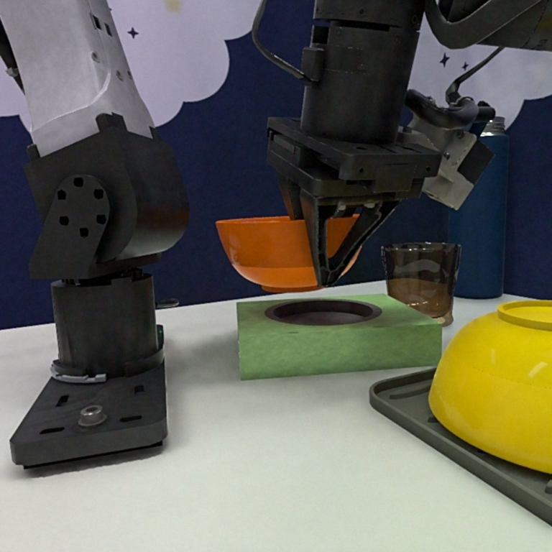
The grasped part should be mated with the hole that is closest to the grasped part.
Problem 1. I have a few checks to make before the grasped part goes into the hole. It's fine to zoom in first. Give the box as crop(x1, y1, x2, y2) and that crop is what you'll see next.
crop(100, 140, 400, 440)
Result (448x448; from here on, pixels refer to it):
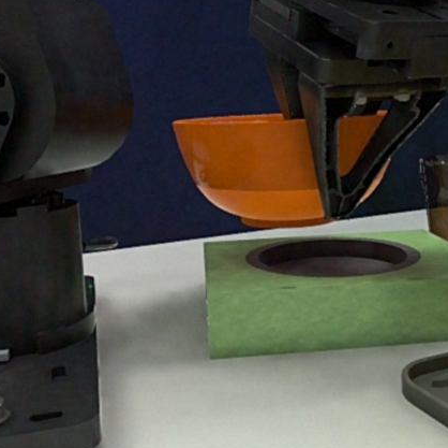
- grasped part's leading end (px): (290, 218)
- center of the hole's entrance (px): (331, 254)
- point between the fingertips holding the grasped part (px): (328, 206)
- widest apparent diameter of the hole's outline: 149 px
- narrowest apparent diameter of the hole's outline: 34 px
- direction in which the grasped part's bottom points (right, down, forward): [0.04, 0.99, 0.16]
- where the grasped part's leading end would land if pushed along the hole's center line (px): (291, 260)
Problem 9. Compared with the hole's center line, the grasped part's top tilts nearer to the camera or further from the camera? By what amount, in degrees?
nearer, 1 deg
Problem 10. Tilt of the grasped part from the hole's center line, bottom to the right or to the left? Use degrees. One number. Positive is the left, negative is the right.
0
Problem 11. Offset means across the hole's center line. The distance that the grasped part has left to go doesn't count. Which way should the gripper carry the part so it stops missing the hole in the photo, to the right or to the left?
It should carry it to the right.
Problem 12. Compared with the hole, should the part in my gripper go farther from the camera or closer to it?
It should go farther from the camera.
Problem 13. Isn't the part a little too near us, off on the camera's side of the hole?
Yes
